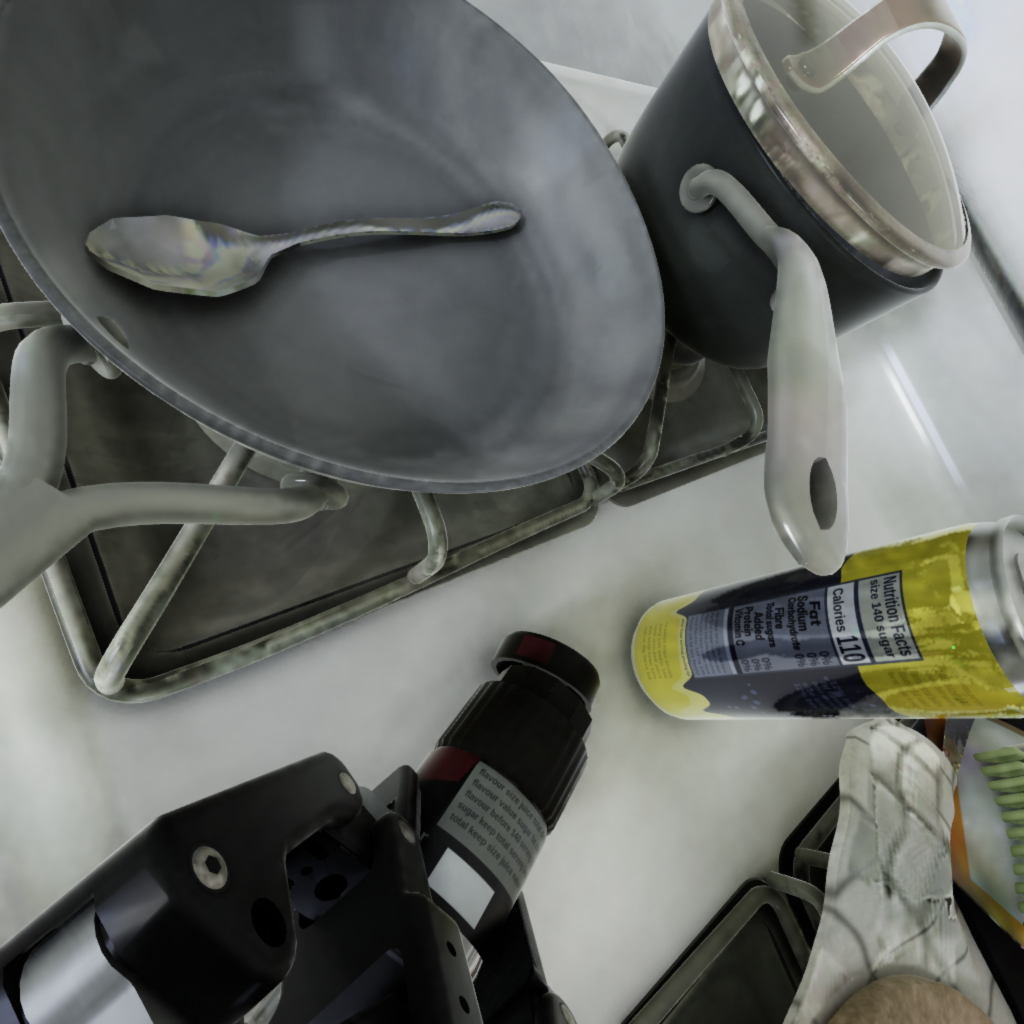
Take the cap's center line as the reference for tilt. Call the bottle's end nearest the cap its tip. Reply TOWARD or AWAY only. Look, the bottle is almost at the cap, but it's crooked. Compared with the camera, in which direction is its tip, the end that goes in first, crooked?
AWAY

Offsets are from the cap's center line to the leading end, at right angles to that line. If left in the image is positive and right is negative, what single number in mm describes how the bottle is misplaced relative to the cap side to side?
-3.8 mm

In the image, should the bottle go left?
Yes

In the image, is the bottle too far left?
No

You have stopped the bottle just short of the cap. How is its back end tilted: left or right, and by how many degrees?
Left, 8.0°

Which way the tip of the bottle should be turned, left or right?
It should be turned to the left.

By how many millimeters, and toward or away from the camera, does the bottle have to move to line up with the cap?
19.3 mm away from the camera.

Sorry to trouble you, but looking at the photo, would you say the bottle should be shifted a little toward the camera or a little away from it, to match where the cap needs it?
away
